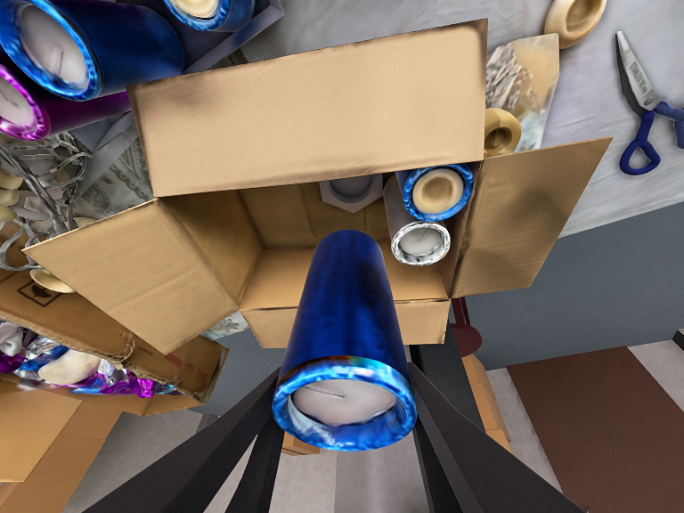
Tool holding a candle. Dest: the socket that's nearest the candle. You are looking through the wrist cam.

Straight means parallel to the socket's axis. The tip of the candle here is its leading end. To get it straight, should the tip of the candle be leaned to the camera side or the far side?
Lean it 13° to the camera side.
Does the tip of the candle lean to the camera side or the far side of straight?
It leans to the far side, by 13°.
